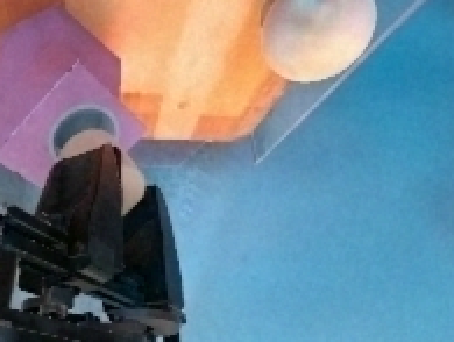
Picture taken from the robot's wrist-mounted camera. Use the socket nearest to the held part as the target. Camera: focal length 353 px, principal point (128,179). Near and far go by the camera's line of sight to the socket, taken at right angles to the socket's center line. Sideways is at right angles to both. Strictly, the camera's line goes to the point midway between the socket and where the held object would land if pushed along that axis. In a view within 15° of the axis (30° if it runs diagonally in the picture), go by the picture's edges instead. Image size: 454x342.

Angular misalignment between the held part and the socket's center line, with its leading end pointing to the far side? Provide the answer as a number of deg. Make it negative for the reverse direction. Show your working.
Leading end at (89,157)
10 mm back along its center line: (97,169)
If it were straight, that would be at (97,169)
The difference has a component of 0.2 px to the far side
At about 1.79 px/mm, that's 0.2 / 1.79 = 0.1 mm
Its back end leans asin(0.1 / 10) = 1° that way, so its leading end points to the near side
So: -1
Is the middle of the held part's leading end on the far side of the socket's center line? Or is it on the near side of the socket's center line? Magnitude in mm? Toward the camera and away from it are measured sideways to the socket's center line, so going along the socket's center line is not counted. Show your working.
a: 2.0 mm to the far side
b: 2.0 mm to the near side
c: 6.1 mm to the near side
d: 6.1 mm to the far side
Leading end at (89,157), socket at (85,139)
Gap along the axis ≈ 5.0 mm
Pushed straight in, it lands at (85,152)
Its miss has a component of 11.0 px to the far side
Scale that way ≈ 1.8 px/mm
Offset = 11.0 / 1.8 = 6.1 mm
So: d
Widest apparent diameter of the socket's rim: 66 px
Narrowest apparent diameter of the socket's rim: 55 px
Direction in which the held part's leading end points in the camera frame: [-0.41, -0.56, 0.72]
